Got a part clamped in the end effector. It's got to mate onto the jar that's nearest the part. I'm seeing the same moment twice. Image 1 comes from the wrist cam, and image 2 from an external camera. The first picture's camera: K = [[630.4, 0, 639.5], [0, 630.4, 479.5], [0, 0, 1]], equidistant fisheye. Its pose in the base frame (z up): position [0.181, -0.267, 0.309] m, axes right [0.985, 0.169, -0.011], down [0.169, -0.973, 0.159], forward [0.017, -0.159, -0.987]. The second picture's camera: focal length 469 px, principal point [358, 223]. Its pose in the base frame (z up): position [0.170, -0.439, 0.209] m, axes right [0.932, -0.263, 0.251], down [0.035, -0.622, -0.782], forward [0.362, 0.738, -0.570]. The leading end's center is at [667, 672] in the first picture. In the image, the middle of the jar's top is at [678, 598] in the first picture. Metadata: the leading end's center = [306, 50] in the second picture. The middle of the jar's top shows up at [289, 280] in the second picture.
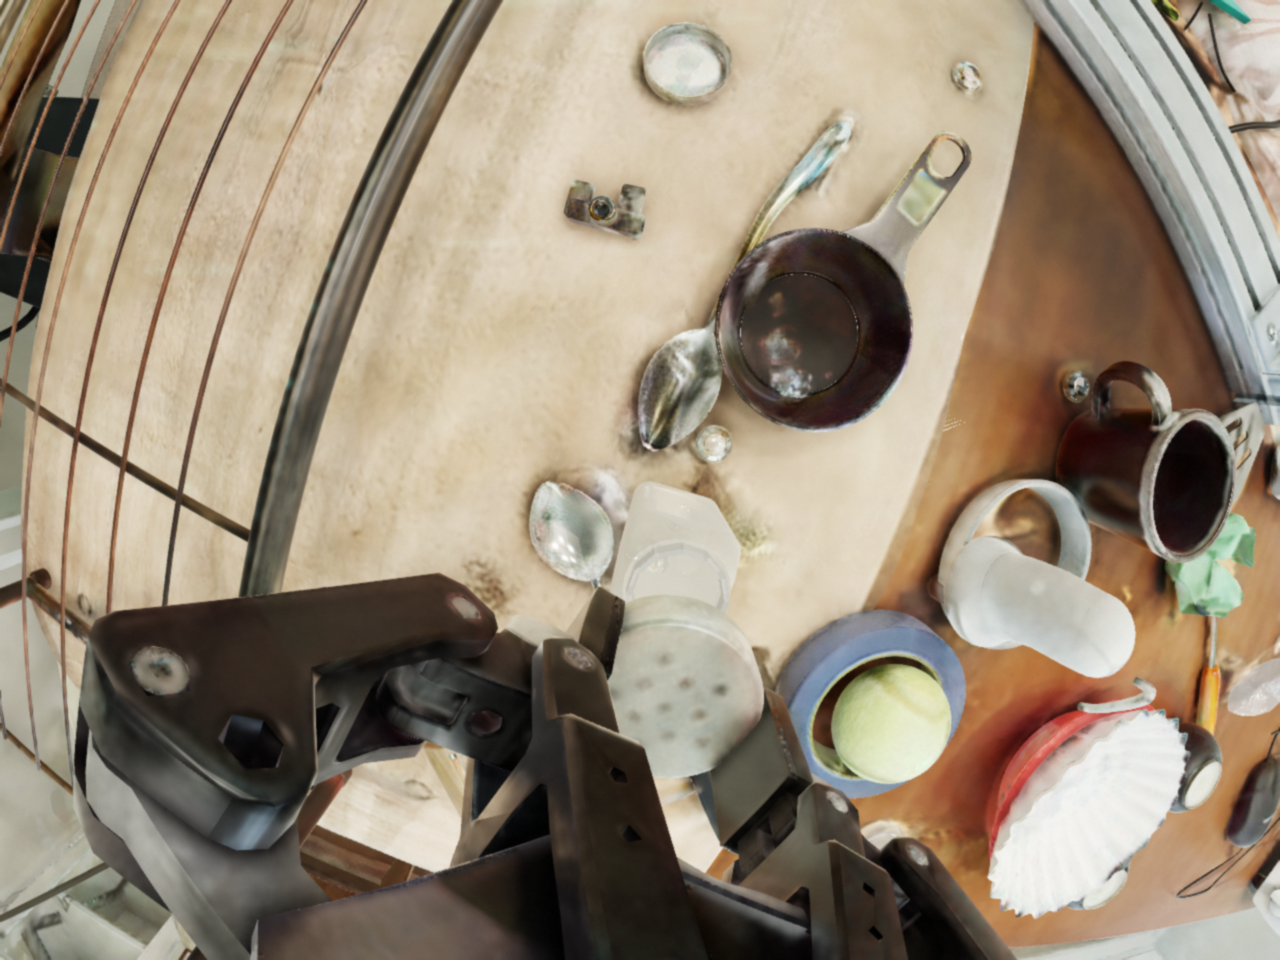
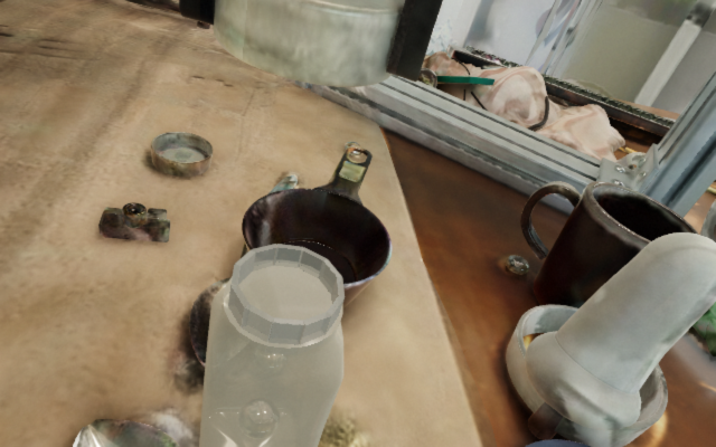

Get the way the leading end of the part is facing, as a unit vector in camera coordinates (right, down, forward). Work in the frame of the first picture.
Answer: [0.03, -0.17, 0.98]

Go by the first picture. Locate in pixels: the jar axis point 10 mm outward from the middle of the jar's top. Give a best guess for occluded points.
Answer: [679, 609]

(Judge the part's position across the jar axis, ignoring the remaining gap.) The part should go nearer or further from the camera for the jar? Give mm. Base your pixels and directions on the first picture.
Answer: Further, 7.1 mm.

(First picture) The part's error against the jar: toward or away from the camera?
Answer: Toward

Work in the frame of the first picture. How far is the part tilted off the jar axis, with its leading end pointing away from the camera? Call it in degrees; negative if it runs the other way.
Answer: -1

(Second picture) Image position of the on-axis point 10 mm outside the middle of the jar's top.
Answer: [295, 256]

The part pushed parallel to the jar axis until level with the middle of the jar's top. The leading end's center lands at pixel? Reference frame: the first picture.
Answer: [660, 580]

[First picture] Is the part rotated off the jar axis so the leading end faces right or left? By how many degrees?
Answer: 1 deg right

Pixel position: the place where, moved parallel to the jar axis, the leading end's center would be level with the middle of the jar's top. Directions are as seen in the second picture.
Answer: [265, 268]

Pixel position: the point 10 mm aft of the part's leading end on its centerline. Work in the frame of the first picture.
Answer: [667, 693]
